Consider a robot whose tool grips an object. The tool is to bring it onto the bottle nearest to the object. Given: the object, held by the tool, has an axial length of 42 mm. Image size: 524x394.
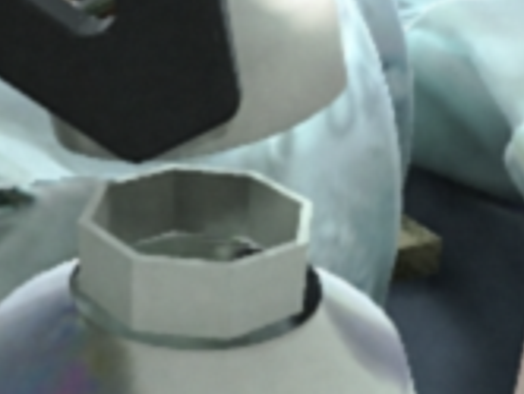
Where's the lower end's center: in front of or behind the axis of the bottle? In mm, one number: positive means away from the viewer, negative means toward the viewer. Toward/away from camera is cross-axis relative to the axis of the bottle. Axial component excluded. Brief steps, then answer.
Lower end at (202, 106), bottle at (199, 211)
Gap along the axis ≈ 14.3 mm
Pushed straight on, it lands at (200, 209)
Its miss has a component of 1.8 px away from the viewer
Scale that way ≈ 3.33 px/mm
Offset = 1.8 / 3.33 = 0.5 mm
Final answer: 0.5
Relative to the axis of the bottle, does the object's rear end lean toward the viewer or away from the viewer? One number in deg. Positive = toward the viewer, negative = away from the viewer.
-2
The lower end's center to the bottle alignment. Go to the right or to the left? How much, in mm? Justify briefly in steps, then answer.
Lower end at (202, 106), bottle at (199, 211)
Gap along the axis ≈ 14.3 mm
Pushed straight on, it lands at (200, 209)
Its miss has a component of 1.0 px to the right
Scale that way ≈ 7.61 px/mm
Offset = 1.0 / 7.61 = 0.1 mm
Final answer: left, 0.1 mm
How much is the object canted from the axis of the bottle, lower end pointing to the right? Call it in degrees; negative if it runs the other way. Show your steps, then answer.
Lower end at (202, 106)
10 mm back along its center line: (185, 27)
If it were straight, that would be at (204, 27)
The difference has a component of 19.1 px to the left
At about 8.34 px/mm, that's 19.1 / 8.34 = 2.3 mm
Its rear end leans asin(2.3 / 10) = 13° that way, so its lower end points to the right
Final answer: 13
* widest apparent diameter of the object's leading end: 298 px
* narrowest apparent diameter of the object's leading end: 94 px
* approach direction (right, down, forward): [-0.07, 0.85, 0.52]
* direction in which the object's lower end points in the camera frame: [0.16, 0.85, 0.50]
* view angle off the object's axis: 72°
